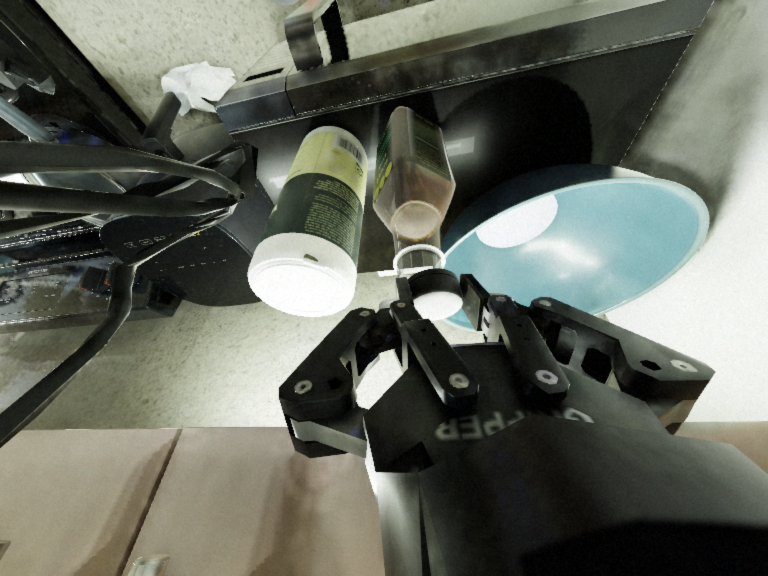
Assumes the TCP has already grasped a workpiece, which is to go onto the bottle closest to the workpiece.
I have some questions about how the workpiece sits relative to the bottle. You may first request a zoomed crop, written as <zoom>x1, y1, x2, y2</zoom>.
<zoom>350, 230, 470, 350</zoom>
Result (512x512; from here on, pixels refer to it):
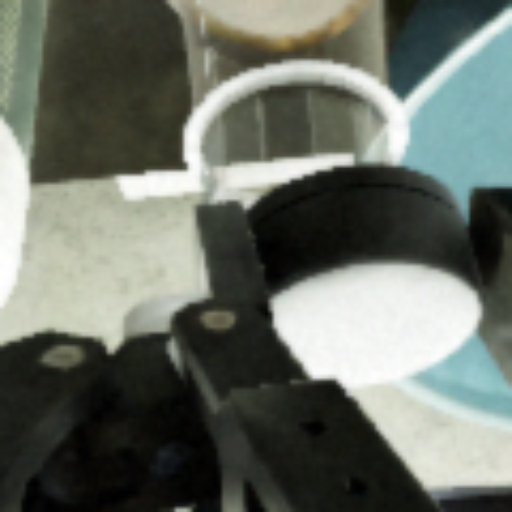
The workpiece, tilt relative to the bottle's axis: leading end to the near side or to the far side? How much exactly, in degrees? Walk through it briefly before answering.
If it were straight, the workpiece would be seen about 55° from end-on
It's seen about 53° from end-on
Its tail end leans 55 - 53 = 2° to the near side, so its leading end points to the far side
So: 2° to the far side
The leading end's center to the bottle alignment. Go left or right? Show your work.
Leading end at (343, 238), bottle at (299, 219)
Gap along the axis ≈ 4.9 mm
Pushed straight on, it lands at (340, 214)
Its miss has a component of 41.0 px right
Scale that way ≈ 6.06 px/mm
Offset = 41.0 / 6.06 = 6.8 mm
So: left
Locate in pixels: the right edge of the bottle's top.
(400, 209)
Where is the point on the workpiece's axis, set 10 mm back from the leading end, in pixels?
(353, 288)
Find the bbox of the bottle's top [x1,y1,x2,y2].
[202, 156, 399, 274]
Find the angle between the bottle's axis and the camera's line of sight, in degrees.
53
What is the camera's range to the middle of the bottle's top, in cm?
18.3 cm
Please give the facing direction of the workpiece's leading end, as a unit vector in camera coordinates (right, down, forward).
[-0.05, -0.79, 0.61]
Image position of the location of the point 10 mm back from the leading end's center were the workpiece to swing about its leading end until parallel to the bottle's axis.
(349, 289)
